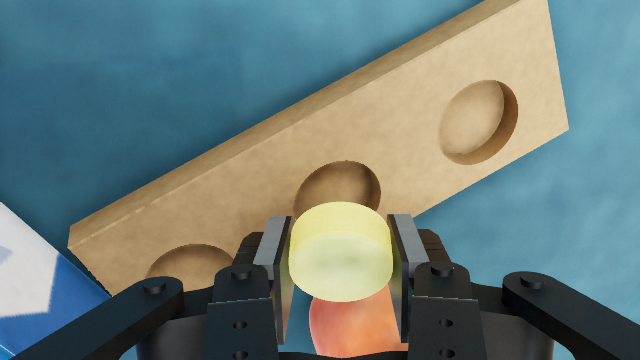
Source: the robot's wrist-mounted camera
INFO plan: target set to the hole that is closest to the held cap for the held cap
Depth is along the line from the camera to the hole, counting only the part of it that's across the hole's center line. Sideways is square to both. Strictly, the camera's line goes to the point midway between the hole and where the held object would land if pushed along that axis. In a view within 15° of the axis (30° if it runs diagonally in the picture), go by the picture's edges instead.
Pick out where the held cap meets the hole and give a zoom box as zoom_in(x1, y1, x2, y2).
zoom_in(170, 120, 410, 360)
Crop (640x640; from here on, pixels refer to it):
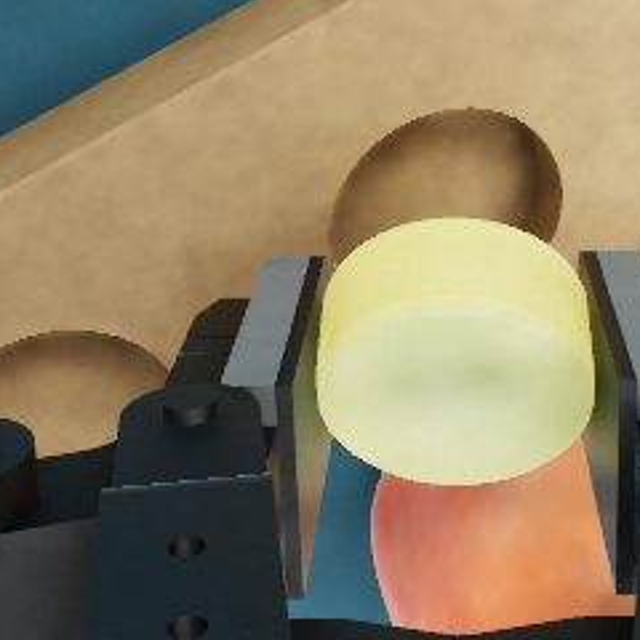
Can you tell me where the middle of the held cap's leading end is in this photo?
[455, 308]
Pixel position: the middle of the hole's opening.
[448, 219]
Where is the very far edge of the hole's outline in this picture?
[500, 300]
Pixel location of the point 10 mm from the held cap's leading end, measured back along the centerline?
[454, 377]
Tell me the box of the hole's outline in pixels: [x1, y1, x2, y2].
[328, 108, 562, 324]
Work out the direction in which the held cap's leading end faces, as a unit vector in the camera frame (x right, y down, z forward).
[0.03, -0.65, 0.76]
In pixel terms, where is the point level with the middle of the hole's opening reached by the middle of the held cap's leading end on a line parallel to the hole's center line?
[402, 224]
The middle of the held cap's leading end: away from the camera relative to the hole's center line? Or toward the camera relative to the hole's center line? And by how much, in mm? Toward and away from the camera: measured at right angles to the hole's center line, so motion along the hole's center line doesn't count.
Toward, 3.2 mm
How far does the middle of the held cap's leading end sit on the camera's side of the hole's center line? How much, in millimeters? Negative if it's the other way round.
3.2
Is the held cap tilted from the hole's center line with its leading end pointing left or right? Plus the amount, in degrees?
Right, 23.1°
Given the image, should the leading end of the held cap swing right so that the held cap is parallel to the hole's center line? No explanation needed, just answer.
No
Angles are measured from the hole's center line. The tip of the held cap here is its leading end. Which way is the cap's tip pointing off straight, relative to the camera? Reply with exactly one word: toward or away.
toward
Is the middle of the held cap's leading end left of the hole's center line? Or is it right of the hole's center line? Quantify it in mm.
Left, 5.0 mm
